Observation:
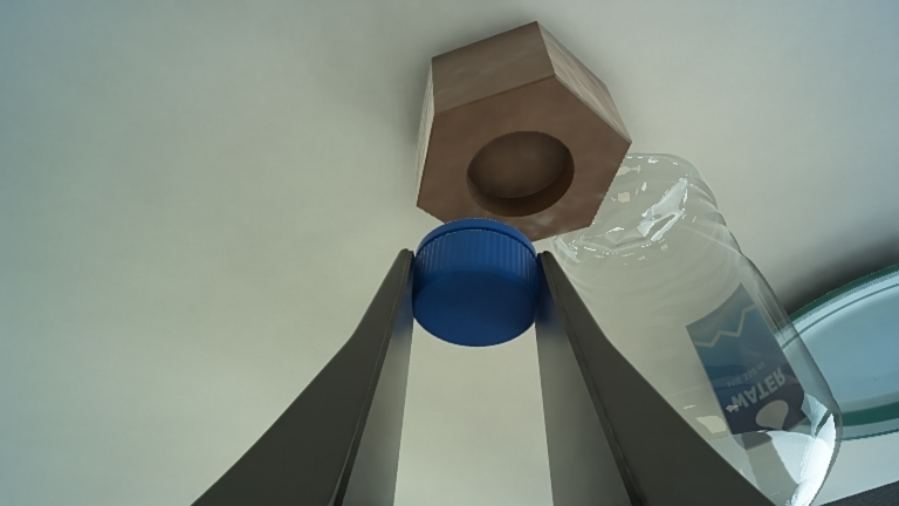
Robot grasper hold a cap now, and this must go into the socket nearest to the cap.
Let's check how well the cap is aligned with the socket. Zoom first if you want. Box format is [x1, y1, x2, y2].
[200, 20, 620, 440]
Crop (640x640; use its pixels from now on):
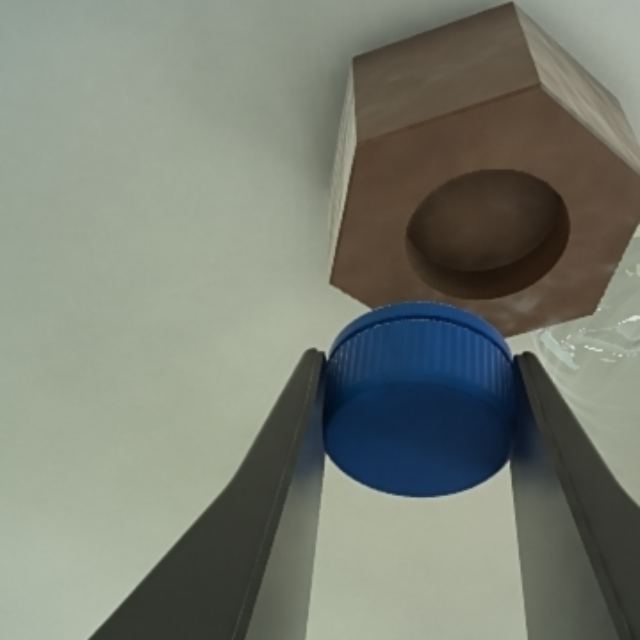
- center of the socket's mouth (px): (487, 238)
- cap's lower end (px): (420, 370)
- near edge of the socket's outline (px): (479, 170)
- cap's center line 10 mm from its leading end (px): (418, 417)
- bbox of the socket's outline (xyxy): [405, 169, 570, 299]
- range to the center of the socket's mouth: 16.5 cm
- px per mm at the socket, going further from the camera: 4.1
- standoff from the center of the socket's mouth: 33.4 mm
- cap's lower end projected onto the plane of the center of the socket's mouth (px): (406, 241)
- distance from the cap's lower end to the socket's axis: 15.4 mm
